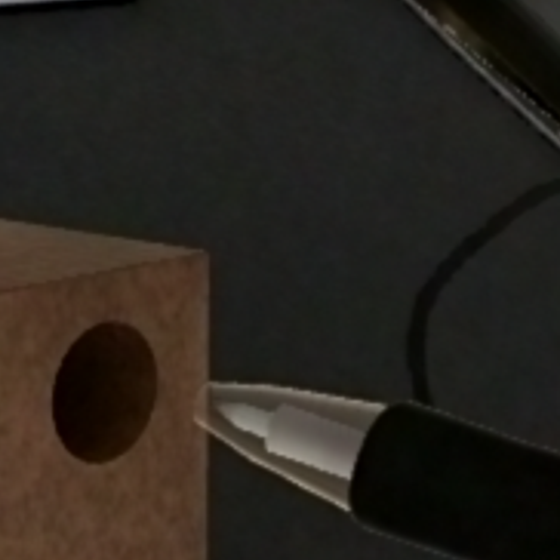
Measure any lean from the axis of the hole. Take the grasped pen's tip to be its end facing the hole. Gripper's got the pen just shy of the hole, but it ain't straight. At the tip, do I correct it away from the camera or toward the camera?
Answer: Away

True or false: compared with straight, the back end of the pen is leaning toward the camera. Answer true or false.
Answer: false

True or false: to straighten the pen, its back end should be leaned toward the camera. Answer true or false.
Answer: true

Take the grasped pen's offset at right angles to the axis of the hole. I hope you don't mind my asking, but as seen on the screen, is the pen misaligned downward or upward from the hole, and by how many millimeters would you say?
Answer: Upward, 1.3 mm

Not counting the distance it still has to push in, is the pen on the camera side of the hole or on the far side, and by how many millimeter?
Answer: On the far side, 0.8 mm.

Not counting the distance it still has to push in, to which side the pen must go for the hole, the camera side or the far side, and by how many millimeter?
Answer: To the camera side, 0.8 mm.

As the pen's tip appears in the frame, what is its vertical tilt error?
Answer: Tip tilted up

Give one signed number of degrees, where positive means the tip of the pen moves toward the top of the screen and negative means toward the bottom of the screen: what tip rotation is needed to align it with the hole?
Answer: -4.7
